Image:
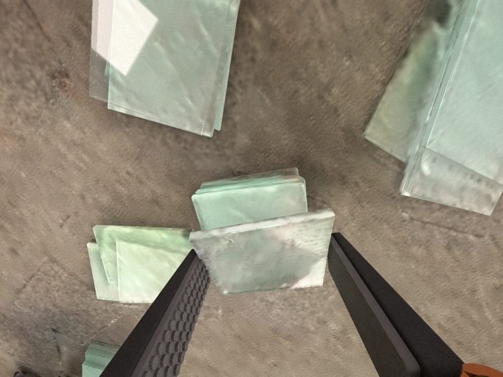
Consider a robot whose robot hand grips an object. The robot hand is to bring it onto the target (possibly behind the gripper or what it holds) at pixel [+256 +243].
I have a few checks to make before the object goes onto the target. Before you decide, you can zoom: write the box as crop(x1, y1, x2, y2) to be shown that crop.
crop(120, 120, 360, 360)
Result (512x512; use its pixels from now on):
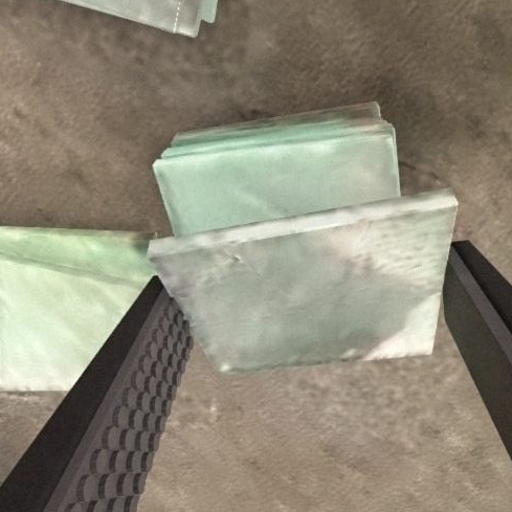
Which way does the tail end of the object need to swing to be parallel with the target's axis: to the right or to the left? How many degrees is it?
Left, 2°
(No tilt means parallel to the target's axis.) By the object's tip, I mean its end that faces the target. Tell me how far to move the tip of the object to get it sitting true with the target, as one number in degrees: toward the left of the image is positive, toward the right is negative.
-2°
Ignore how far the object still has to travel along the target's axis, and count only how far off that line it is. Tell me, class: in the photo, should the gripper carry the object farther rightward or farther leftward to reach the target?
It should carry it farther leftward.
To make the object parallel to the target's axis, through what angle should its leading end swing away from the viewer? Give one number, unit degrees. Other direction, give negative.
20
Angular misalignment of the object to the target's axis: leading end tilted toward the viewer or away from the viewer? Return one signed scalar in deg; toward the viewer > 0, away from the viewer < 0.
20
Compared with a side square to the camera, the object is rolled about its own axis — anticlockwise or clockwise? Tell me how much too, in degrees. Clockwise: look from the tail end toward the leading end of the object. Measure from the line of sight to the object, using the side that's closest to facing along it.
Anticlockwise, 4°
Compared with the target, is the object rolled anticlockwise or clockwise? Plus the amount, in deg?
Clockwise, 1°
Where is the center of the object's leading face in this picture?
(310, 295)
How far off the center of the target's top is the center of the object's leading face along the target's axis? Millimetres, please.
13.5 mm
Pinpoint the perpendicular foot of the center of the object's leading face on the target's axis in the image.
(291, 295)
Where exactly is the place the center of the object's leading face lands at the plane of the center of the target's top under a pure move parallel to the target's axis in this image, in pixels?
(308, 263)
